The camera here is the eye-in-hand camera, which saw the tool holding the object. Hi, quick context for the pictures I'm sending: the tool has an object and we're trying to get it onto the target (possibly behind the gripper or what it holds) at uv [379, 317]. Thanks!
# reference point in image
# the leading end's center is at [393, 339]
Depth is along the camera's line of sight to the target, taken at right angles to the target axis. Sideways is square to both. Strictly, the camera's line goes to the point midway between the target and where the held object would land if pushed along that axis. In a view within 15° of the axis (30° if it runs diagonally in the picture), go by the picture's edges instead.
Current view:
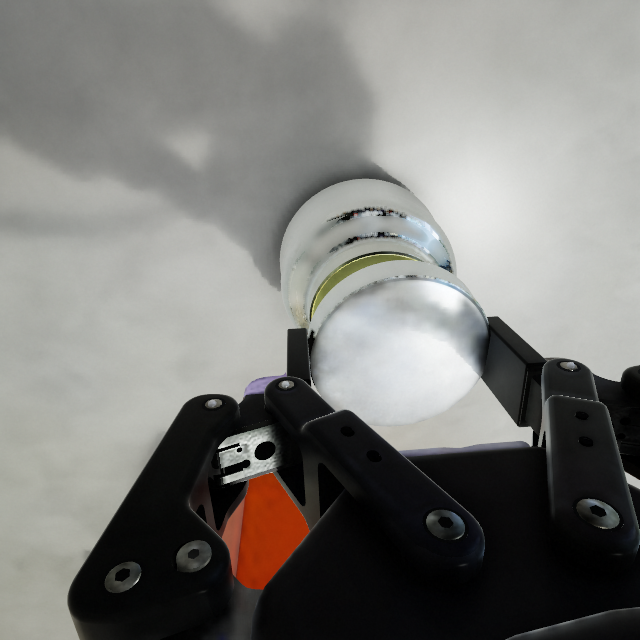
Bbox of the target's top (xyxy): [308, 252, 447, 372]
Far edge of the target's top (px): [397, 368]
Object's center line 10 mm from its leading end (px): [399, 355]
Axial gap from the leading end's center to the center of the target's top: 20.9 mm
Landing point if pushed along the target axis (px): [383, 310]
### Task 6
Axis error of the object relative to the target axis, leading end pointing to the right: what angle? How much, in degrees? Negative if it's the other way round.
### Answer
0
